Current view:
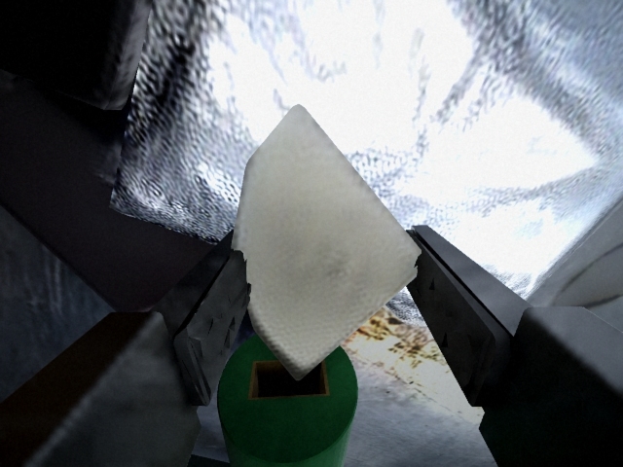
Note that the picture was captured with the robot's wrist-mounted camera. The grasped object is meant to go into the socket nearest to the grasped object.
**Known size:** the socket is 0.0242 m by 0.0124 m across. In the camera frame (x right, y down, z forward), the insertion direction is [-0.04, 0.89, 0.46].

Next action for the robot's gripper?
Tilt the grasped object's back end 4 degrees closer to the camera, pivoting on its leading end. Twist it 7 degrees counterclockwise, as seen from its back end. Move the grasped object 3 mm left. Then push it straight in.
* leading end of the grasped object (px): (299, 364)
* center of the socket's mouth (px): (289, 377)
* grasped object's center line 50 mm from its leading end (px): (305, 226)
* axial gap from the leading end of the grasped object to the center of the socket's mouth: 7 mm
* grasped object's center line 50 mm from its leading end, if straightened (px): (303, 231)
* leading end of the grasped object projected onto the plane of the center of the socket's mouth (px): (298, 378)
